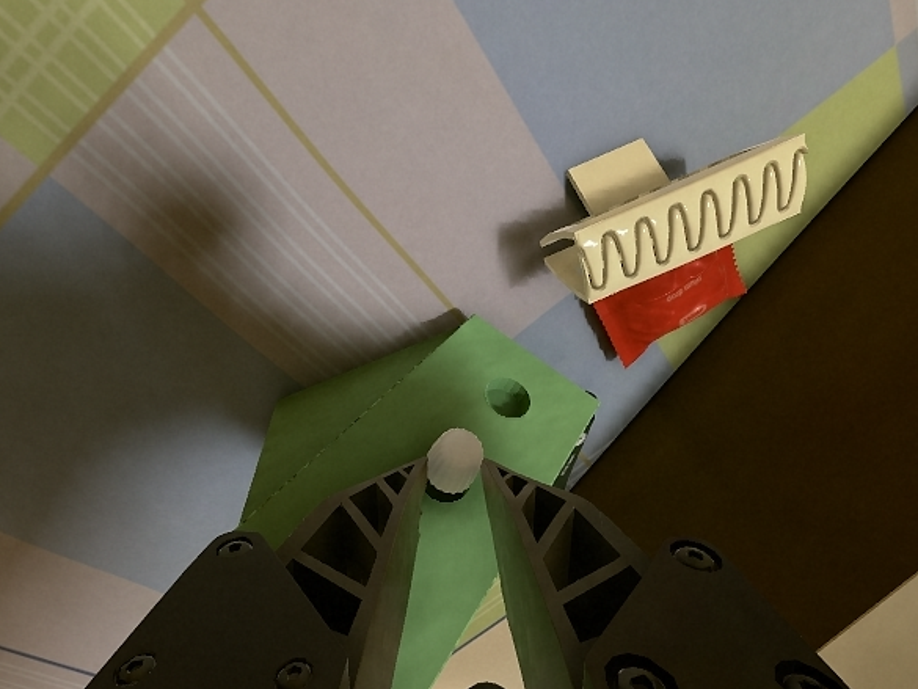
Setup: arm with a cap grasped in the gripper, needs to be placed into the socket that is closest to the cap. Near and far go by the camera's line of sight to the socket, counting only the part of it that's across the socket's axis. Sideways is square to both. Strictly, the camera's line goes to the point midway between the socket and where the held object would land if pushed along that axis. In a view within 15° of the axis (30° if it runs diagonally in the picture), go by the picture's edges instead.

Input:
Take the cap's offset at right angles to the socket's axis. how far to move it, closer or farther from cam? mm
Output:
farther, 1.7 mm
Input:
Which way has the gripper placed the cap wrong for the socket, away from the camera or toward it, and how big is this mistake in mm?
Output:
Toward the camera, 1.7 mm.
